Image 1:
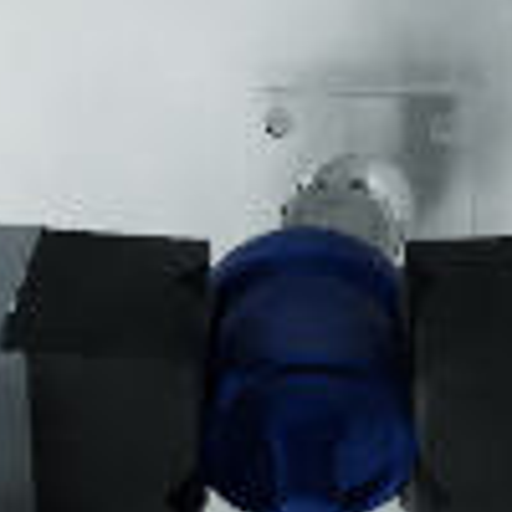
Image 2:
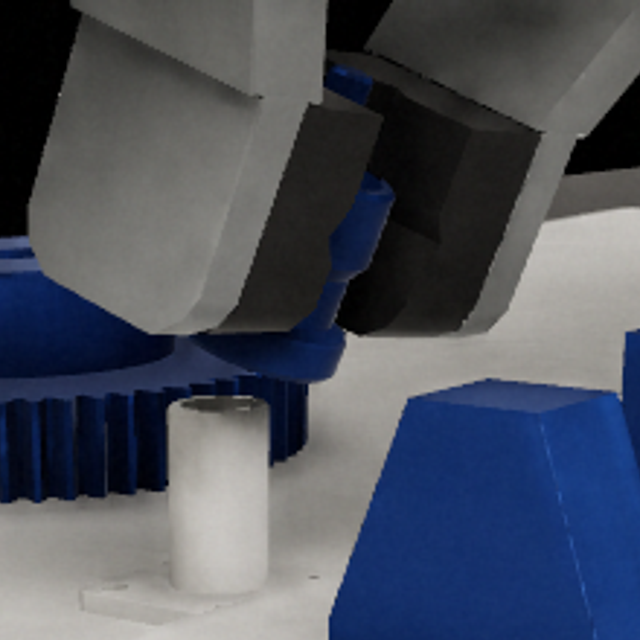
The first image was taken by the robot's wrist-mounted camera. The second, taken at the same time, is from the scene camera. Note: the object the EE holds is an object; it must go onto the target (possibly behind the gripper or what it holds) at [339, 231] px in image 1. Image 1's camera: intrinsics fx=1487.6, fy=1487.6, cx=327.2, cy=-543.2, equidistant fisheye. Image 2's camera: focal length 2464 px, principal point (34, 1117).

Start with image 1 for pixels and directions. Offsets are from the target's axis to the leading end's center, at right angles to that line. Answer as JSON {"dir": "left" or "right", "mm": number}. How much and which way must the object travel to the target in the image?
{"dir": "right", "mm": 1.7}

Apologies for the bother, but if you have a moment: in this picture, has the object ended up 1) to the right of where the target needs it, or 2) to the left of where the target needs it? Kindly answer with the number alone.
2

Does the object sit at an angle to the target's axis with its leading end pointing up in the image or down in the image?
Up

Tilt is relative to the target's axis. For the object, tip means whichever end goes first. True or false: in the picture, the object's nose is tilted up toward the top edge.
True

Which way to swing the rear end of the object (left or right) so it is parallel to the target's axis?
Left

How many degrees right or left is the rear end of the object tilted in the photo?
7° right.

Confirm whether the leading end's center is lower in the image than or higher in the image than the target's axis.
Lower

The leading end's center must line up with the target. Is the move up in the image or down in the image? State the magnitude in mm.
Up, 4.9 mm
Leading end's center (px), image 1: (304, 315)
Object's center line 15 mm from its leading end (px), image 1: (307, 451)
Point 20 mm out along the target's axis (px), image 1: (303, 281)
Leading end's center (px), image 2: (252, 348)
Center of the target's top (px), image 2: (218, 403)
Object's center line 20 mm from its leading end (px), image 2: (345, 92)
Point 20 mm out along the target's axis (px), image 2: (216, 141)
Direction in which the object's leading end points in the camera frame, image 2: [-0.30, 0.79, 0.54]
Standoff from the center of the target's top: 4.9 mm
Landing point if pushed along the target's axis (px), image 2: (252, 412)
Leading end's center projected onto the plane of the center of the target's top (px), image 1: (313, 301)
